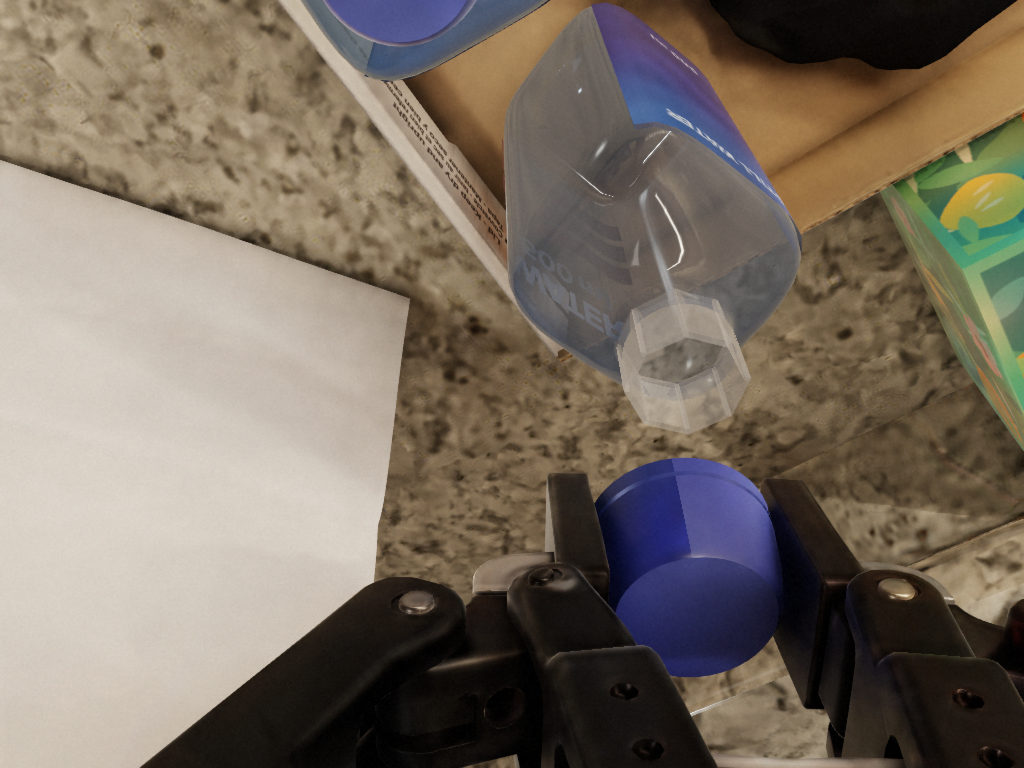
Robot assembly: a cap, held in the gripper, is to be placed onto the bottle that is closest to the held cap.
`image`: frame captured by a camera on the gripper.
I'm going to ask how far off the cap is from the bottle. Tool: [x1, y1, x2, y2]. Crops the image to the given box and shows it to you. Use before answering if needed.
[430, 260, 930, 760]
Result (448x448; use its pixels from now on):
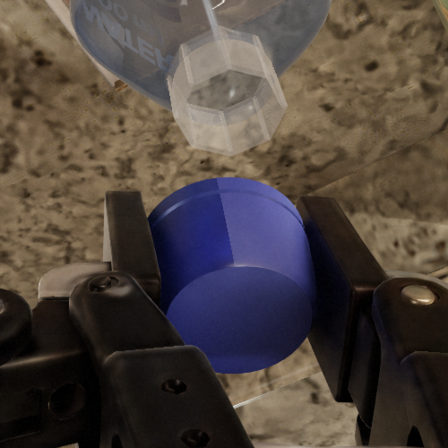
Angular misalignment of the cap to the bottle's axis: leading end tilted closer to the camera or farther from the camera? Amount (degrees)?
Farther, 4°
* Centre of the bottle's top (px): [230, 111]
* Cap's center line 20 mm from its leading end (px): [236, 316]
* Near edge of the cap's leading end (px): [204, 176]
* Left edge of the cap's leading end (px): [140, 258]
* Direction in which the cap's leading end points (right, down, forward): [0.01, -0.51, 0.86]
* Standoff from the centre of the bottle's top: 42.1 mm
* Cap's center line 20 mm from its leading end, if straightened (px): [236, 322]
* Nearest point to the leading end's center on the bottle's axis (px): [263, 237]
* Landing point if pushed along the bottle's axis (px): [195, 115]
